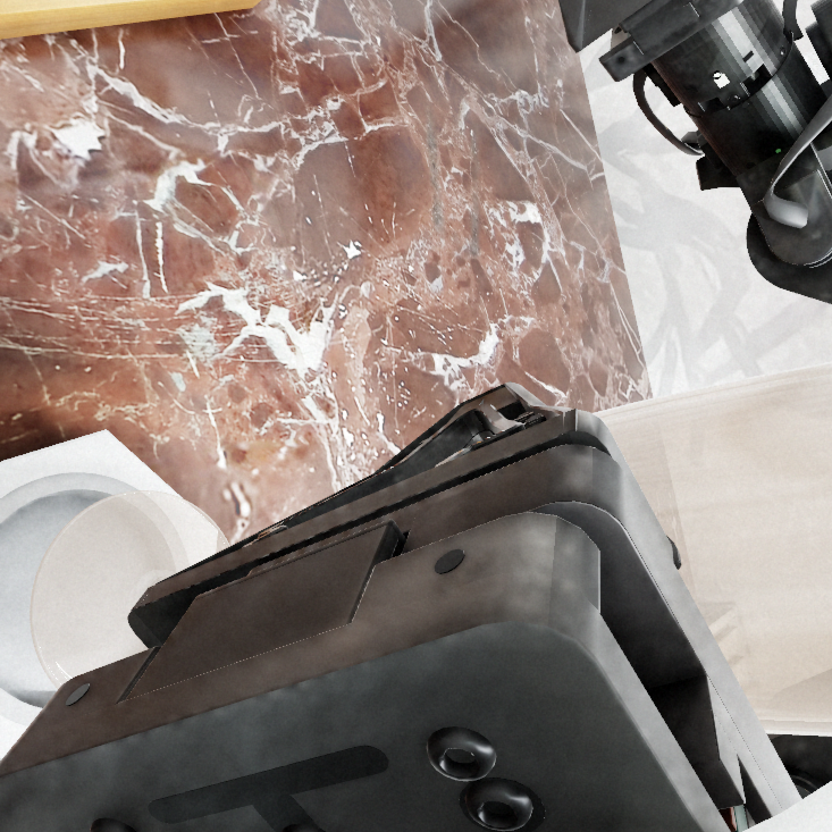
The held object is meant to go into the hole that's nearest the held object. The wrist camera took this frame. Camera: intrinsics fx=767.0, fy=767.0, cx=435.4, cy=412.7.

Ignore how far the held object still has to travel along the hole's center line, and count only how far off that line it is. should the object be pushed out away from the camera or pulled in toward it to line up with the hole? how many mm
pulled in toward the camera, 6 mm
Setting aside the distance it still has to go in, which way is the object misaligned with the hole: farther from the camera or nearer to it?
Farther
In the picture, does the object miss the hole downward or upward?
It misses downward in the picture.
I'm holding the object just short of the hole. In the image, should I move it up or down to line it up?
up
